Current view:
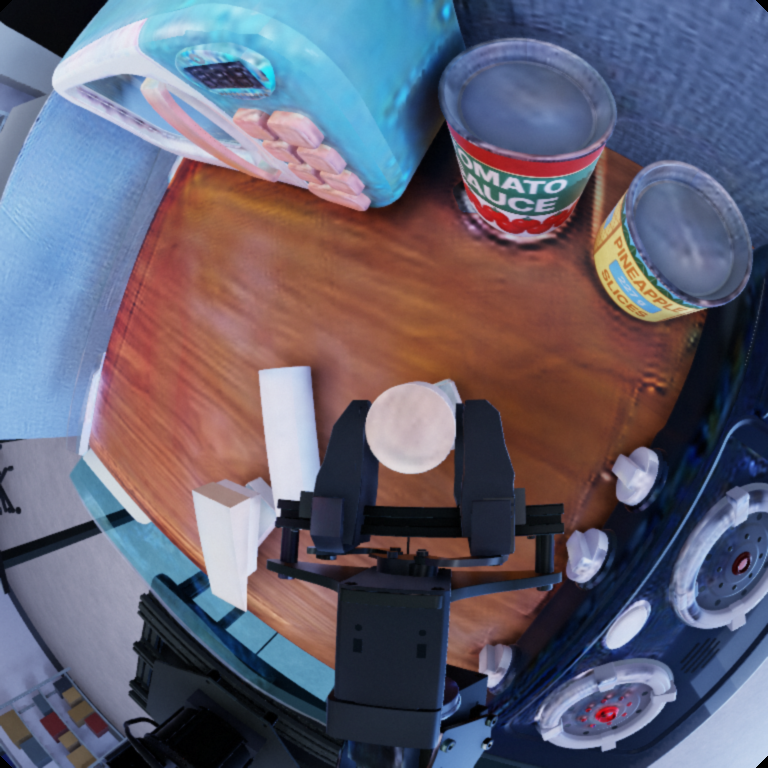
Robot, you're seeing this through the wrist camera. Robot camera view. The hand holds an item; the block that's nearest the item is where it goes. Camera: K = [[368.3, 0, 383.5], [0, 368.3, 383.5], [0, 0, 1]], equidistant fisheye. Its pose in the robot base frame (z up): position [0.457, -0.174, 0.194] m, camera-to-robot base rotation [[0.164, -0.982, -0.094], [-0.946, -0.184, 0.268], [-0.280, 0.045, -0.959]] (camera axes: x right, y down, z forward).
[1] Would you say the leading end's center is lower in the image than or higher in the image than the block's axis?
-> Higher
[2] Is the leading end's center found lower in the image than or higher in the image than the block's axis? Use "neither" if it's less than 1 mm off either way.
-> Higher
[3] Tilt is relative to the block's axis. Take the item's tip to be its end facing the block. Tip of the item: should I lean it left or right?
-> Right.
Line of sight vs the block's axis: 13°
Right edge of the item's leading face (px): [455, 419]
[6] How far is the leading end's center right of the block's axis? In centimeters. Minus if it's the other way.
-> -0.2
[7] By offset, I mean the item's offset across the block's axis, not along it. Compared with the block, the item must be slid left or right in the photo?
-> Right
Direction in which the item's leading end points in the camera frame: [0.18, -0.03, 0.98]
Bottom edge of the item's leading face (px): [417, 454]
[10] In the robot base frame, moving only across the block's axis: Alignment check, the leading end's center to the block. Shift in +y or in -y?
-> -y
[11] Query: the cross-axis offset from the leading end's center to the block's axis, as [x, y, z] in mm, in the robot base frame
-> [-4.5, -2.7, 0.0]
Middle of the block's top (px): [430, 423]
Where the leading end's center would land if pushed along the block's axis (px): [425, 412]
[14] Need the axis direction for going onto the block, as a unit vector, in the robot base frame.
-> [0.00, 0.00, -1.00]
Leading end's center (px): [418, 418]
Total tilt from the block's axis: 6°
